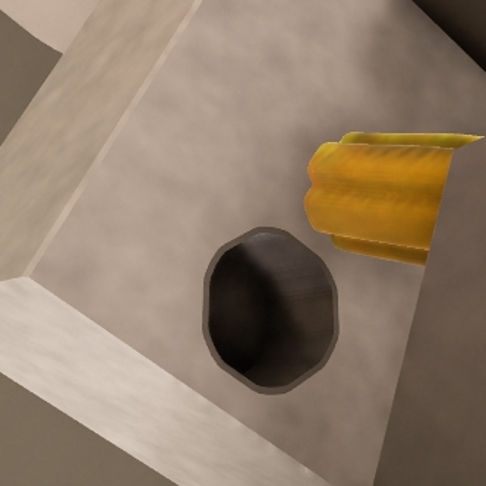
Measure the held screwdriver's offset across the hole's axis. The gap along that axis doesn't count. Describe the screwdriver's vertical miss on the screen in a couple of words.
Too far up
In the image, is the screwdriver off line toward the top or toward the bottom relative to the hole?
Toward the top
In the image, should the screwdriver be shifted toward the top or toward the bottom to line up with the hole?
Toward the bottom
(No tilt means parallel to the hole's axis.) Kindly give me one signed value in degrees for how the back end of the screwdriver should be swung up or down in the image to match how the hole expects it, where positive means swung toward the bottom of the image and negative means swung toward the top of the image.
-10°
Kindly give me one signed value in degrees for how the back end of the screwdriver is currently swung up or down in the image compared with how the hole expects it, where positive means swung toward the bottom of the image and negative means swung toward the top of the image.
+10°
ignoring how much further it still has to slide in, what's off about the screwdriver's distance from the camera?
it's too close
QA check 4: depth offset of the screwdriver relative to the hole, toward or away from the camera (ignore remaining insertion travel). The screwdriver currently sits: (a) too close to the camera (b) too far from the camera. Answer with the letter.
a
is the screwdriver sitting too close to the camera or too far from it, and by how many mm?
too close to the camera, 1.7 mm
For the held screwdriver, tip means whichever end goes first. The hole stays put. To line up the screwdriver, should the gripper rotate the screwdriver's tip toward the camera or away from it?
Rotate the tip 6° toward the camera.
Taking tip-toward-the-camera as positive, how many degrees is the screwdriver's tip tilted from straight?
-6 degrees
